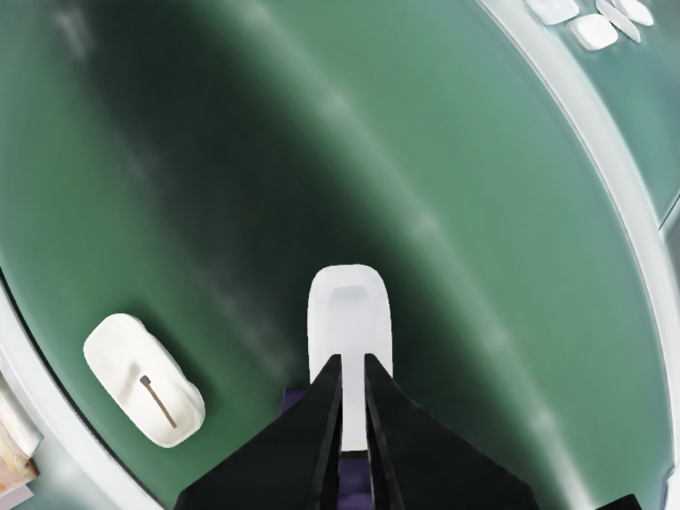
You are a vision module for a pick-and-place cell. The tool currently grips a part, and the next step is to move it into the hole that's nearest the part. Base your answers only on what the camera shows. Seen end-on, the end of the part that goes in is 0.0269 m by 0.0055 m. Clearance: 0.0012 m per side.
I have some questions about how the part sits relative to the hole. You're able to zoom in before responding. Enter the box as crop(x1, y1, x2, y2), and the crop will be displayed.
crop(220, 170, 560, 510)
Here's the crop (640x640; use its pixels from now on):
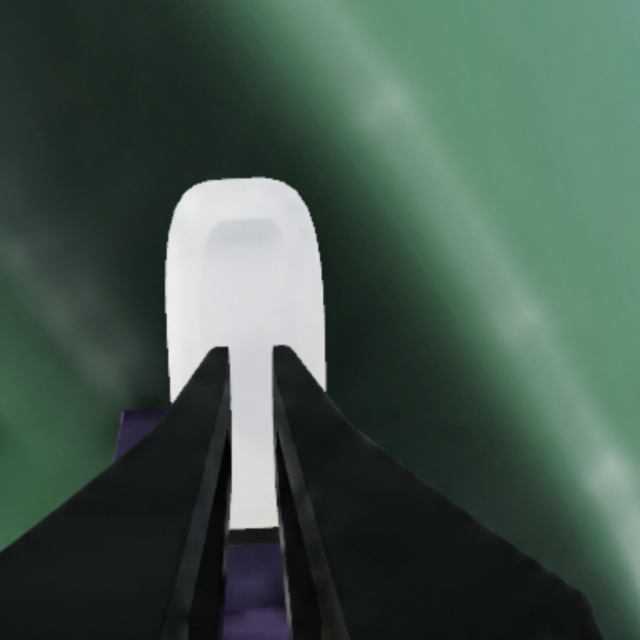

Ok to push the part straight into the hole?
Not yet. Tilt the part's back end 4° closer to the camera, pivoting on its leading end. Turn it 5° counterclockwise, as seen from its back end. Move the part 3.0 mm farther from the camera. Then guide it straight in.
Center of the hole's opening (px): [254, 532]
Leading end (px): [251, 525]
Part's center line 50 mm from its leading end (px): [244, 284]
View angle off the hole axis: 55°
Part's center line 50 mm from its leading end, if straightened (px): [247, 288]
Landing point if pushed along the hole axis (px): [252, 540]
